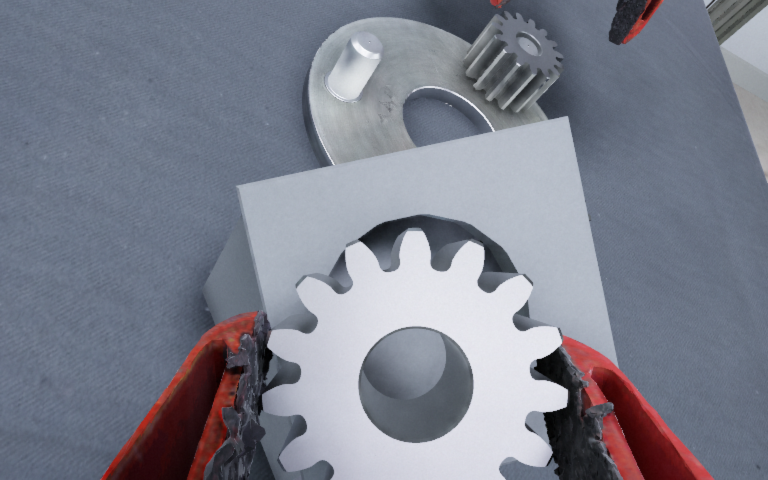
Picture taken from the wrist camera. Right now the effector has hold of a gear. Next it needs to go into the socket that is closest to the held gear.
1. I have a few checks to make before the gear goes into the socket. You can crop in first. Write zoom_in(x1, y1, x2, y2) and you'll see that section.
zoom_in(140, 20, 600, 480)
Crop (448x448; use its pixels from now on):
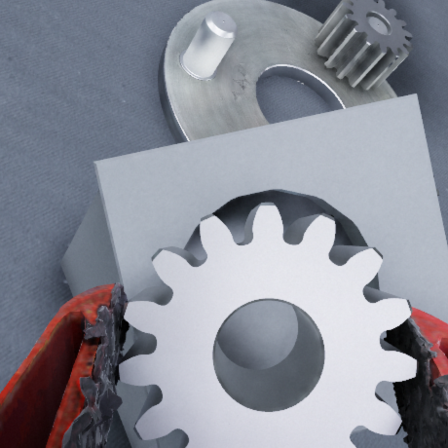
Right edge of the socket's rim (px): (380, 293)
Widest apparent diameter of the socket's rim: 209 px
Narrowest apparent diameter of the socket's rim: 205 px
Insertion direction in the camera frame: [-0.06, -0.03, 1.00]
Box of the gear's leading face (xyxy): [141, 211, 372, 444]
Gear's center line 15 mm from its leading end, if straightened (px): (265, 348)
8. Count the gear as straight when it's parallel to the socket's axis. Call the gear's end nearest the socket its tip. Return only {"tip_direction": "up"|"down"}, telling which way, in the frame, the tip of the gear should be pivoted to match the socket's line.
{"tip_direction": "up"}
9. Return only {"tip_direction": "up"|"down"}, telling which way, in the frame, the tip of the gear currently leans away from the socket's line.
{"tip_direction": "down"}
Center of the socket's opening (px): (277, 294)
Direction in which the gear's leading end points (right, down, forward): [-0.04, 0.04, 1.00]
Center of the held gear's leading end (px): (256, 327)
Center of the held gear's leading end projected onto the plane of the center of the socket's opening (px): (248, 307)
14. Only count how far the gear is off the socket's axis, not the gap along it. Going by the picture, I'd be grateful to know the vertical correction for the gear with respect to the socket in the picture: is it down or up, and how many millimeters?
Up, 2.8 mm
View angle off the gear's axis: 9 degrees
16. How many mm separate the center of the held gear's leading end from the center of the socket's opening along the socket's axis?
Hard to tell when looking along the axis: about 15 to 28 mm. A look from the side would settle it.
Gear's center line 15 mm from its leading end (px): (263, 342)
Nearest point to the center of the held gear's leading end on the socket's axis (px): (290, 311)
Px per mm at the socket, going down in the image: 4.6
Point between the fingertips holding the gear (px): (259, 328)
